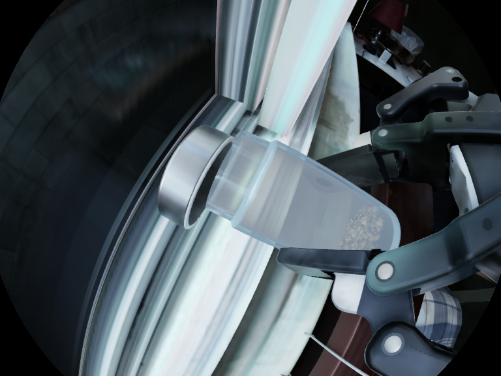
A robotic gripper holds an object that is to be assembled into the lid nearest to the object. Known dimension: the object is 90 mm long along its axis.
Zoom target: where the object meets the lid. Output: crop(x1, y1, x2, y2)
crop(120, 0, 390, 270)
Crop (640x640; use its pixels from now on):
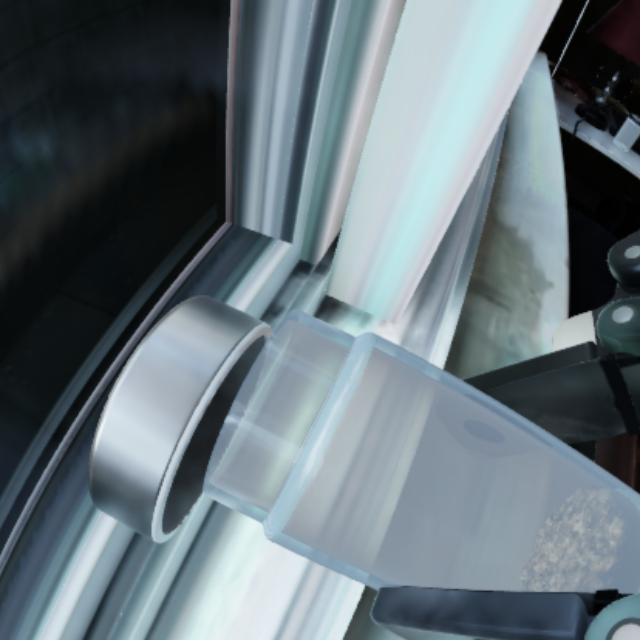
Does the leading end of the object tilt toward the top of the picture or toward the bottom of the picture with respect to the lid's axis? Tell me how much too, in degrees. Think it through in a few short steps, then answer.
Leading end at (252, 402)
50 mm back along its center line: (480, 514)
If it were straight, that would be at (477, 516)
The difference has a component of 2.2 px toward the top of the picture
At about 4.97 px/mm, that's 2.2 / 4.97 = 0.4 mm
Its rear end leans asin(0.4 / 50) = 0° that way
So: 0 degrees
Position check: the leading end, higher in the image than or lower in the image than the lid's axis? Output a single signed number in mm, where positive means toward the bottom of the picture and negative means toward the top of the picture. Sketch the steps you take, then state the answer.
Leading end at (252, 402), lid at (216, 435)
Gap along the axis ≈ 2.8 mm
Pushed straight in, it lands at (238, 395)
Its miss has a component of 45.8 px toward the top of the picture
Scale that way ≈ 5.42 px/mm
Offset = 45.8 / 5.42 = 8.5 mm
So: -8.5
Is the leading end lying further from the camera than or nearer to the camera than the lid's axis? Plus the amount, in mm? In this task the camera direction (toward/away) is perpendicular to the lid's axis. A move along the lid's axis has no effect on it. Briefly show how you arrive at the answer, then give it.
Leading end at (252, 402), lid at (216, 435)
Gap along the axis ≈ 2.8 mm
Pushed straight in, it lands at (238, 395)
Its miss has a component of 1.8 px further from the camera
Scale that way ≈ 0.86 px/mm
Offset = 1.8 / 0.86 = 2.1 mm
So: further, 2.1 mm
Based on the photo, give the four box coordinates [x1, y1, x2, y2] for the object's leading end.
[202, 307, 297, 495]
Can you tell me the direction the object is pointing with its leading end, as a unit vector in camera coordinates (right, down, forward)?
[-0.90, -0.44, -0.03]
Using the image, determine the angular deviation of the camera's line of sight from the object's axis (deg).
82 degrees
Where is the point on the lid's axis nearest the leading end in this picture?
(230, 442)
